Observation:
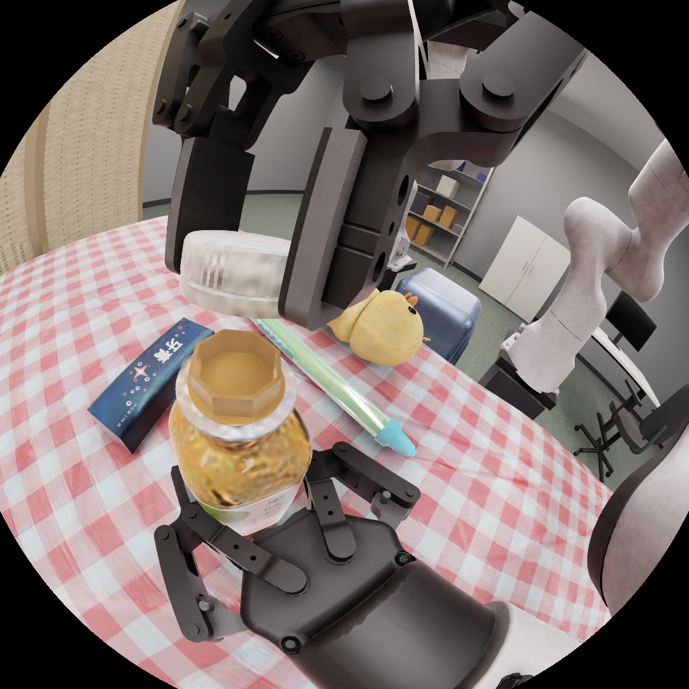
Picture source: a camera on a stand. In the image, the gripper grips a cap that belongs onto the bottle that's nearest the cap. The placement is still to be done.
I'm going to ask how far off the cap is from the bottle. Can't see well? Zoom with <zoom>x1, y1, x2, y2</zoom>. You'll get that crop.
<zoom>80, 170, 370, 460</zoom>
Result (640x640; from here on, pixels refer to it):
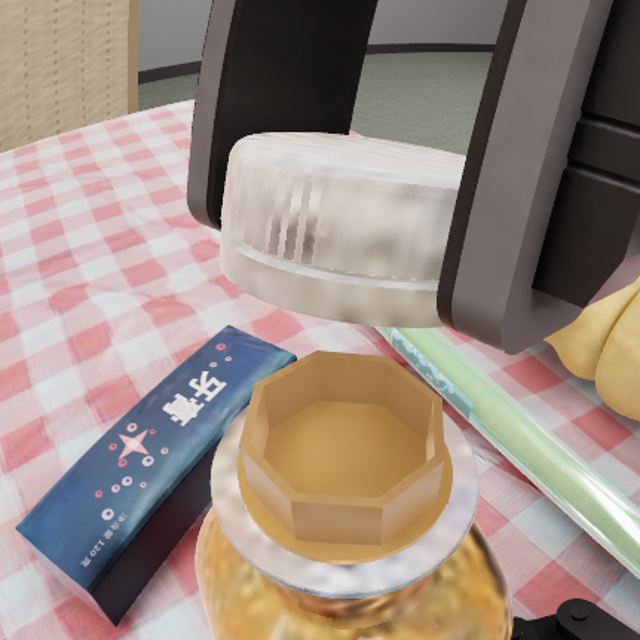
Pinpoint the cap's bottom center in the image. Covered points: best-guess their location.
[370, 267]
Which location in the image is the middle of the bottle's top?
[344, 419]
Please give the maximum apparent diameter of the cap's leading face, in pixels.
301 px
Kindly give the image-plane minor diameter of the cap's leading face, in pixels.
96 px
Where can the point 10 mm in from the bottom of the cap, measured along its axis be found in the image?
[384, 183]
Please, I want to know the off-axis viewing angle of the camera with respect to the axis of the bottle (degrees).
42.9 degrees
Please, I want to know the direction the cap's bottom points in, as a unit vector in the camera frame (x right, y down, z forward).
[-0.26, 0.87, 0.41]
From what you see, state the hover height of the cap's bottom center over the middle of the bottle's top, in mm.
23.2 mm
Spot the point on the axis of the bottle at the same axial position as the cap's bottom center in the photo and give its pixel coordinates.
[349, 277]
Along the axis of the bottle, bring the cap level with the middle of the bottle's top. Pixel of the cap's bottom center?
[361, 406]
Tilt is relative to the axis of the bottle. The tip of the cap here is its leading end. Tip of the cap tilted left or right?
Left
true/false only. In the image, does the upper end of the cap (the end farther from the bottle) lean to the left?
false
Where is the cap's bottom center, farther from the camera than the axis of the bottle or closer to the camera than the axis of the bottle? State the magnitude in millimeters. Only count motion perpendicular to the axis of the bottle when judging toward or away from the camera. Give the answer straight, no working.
Farther, 2.6 mm
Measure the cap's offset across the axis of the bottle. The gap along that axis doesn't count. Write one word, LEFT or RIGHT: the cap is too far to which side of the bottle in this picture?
RIGHT
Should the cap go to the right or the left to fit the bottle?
It should go to the left.
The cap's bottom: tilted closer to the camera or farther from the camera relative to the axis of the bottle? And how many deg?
Closer, 15.0 degrees
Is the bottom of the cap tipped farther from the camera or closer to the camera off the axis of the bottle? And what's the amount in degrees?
Closer, 15.0 degrees
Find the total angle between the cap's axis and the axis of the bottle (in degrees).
15.3 degrees
